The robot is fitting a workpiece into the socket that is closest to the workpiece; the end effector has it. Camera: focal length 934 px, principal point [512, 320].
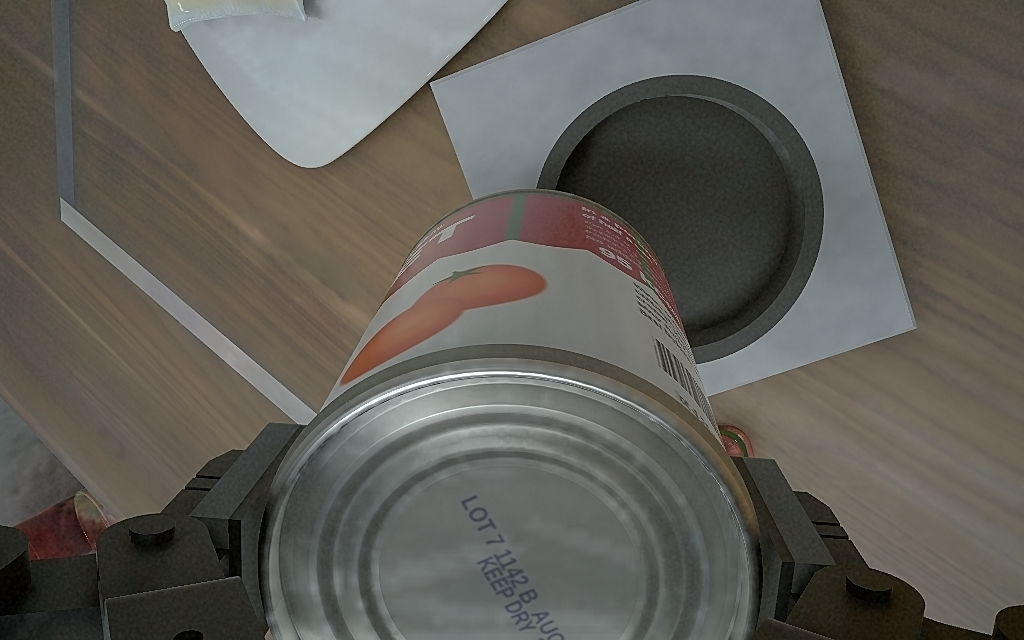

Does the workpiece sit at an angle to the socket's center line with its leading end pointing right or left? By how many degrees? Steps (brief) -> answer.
Leading end at [531, 329]
50 mm back along its center line: [522, 424]
If it were straight, that would be at [517, 389]
The difference has a component of 5.8 px right
At about 5.5 px/mm, that's 5.8 / 5.5 = 1.1 mm
Its rear end leans asin(1.1 / 50) = 1° that way, so its leading end points left
=> 1° left
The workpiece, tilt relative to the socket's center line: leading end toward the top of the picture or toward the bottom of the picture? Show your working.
Leading end at [531, 329]
50 mm back along its center line: [522, 424]
If it were straight, that would be at [517, 389]
The difference has a component of 36.1 px toward the bottom of the picture
At about 5.29 px/mm, that's 36.1 / 5.29 = 6.8 mm
Its rear end leans asin(6.8 / 50) = 8° that way, so its leading end points toward the top of the picture
=> up
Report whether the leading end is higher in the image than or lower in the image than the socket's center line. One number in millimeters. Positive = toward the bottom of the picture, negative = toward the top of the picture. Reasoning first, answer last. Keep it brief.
Leading end at [531, 329], socket at [676, 224]
Gap along the axis ≈ 43.0 mm
Pushed straight in, it lands at [540, 296]
Its miss has a component of 73.1 px toward the bottom of the picture
Scale that way ≈ 3.62 px/mm
Offset = 73.1 / 3.62 = 20.2 mm
=> 20.2
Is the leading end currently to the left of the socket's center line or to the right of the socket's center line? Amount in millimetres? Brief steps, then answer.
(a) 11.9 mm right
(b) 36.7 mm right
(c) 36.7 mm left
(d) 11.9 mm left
Leading end at [531, 329], socket at [676, 224]
Gap along the axis ≈ 43.0 mm
Pushed straight in, it lands at [540, 296]
Its miss has a component of 134.8 px left
Scale that way ≈ 3.67 px/mm
Offset = 134.8 / 3.67 = 36.7 mm
=> c
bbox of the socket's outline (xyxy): [551, 94, 805, 348]
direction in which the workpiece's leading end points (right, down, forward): [0.05, -0.34, 0.94]
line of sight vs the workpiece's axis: 20°
